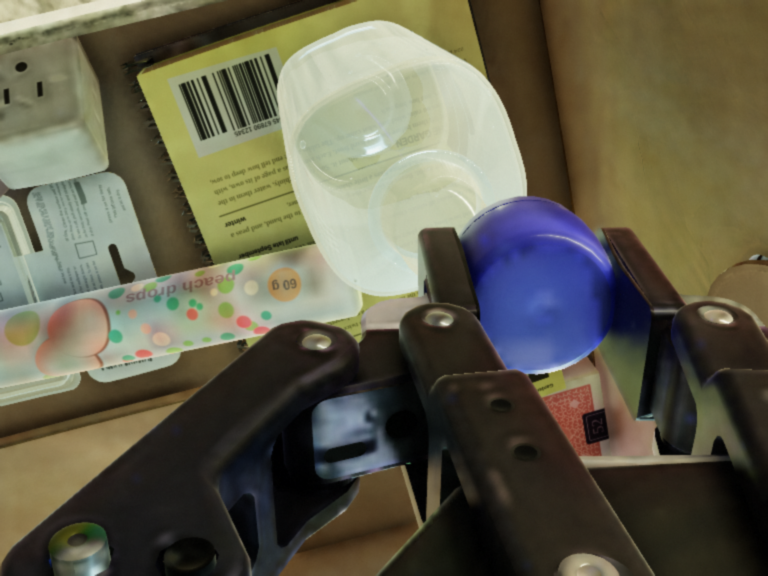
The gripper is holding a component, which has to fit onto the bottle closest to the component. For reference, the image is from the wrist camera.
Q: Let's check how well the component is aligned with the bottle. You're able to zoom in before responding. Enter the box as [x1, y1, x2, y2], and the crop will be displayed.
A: [330, 120, 620, 410]
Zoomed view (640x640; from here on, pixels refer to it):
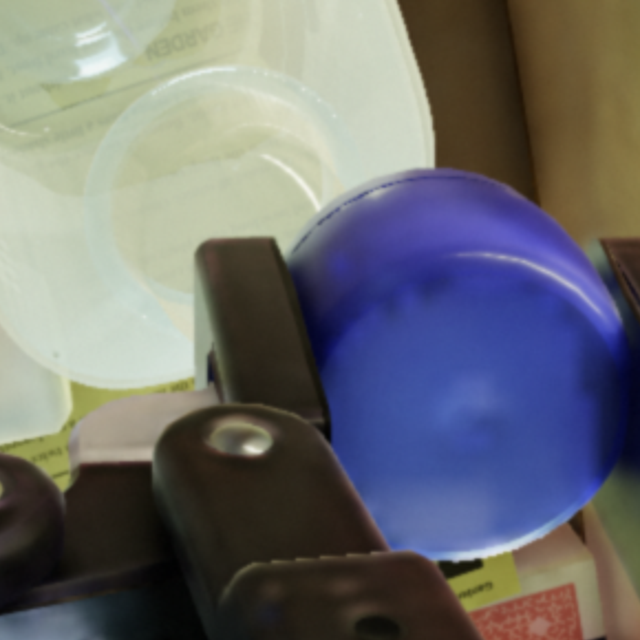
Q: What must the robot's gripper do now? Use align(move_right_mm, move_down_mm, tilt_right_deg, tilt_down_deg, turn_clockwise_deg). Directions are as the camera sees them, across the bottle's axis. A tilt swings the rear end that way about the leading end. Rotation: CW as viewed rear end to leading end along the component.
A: align(-8.8, 4.1, 6, -3, 0)
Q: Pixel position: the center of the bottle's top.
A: (260, 260)
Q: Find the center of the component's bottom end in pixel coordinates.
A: (418, 311)
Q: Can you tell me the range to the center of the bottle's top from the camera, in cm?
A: 20.0 cm
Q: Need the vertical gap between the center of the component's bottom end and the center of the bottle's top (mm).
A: 28.1 mm
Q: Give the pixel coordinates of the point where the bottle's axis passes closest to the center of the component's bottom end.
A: (323, 357)
